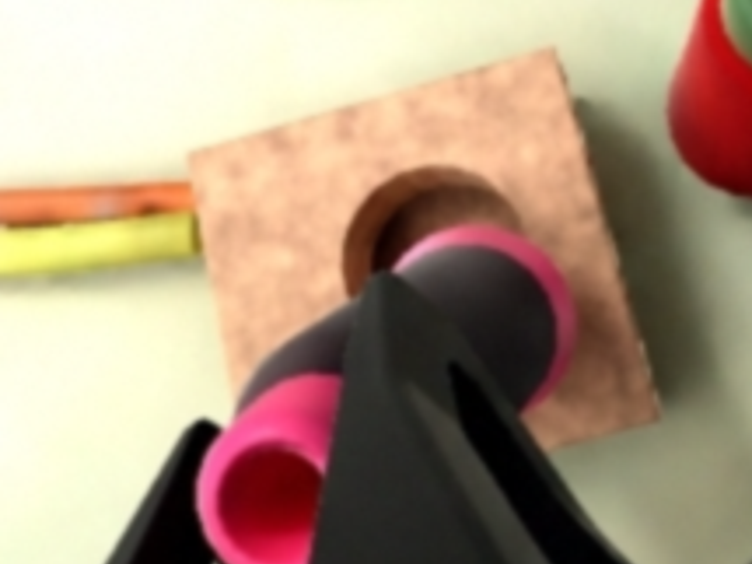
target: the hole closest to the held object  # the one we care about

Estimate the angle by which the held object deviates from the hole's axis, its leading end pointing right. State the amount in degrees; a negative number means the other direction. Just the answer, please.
3
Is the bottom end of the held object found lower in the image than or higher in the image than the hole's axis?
lower
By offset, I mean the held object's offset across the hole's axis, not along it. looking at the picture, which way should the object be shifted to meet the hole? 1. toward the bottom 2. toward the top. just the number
2
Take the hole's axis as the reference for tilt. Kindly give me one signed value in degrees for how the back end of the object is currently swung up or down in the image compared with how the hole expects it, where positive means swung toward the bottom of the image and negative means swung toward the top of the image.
+12°
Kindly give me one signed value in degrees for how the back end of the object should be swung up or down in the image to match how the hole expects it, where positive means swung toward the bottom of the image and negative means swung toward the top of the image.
-12°
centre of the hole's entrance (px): (433, 256)
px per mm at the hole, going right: 4.5
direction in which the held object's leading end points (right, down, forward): [0.17, 0.02, 0.99]
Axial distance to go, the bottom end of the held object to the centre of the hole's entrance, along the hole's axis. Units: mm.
Can't tell exactly from nearly end-on: roughly 7 to 34 mm. A side view would help.
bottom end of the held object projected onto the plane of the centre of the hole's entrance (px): (490, 325)
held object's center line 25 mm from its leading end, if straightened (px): (456, 316)
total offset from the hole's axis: 19.7 mm
